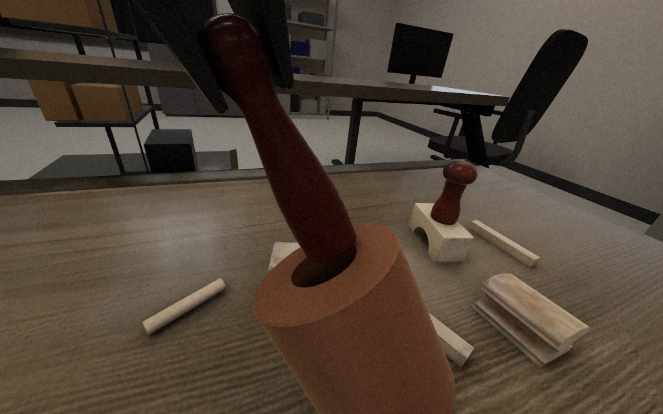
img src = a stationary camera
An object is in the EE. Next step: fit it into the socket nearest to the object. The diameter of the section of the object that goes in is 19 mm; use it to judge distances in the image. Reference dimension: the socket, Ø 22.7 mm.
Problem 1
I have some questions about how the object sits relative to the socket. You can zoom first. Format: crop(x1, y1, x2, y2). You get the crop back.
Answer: crop(190, 30, 490, 330)
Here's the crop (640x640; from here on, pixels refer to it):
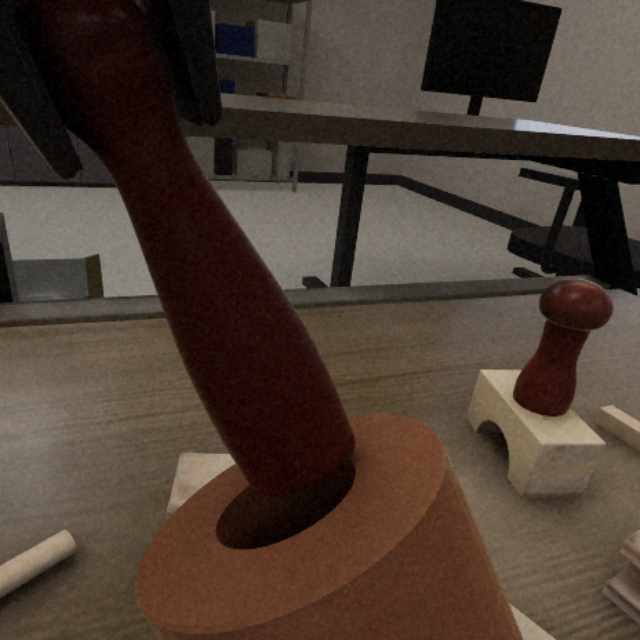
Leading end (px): [305, 464]
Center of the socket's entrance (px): [285, 497]
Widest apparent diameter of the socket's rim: 154 px
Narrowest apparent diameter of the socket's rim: 67 px
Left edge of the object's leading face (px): [254, 491]
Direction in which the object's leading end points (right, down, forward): [0.42, 0.87, 0.25]
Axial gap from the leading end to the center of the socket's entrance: 1.4 mm
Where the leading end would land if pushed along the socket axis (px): [309, 472]
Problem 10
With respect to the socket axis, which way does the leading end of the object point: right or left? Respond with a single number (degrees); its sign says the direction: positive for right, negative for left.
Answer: 0
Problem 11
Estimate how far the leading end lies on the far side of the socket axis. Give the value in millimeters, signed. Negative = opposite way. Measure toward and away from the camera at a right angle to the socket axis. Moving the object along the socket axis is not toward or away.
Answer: +3.9
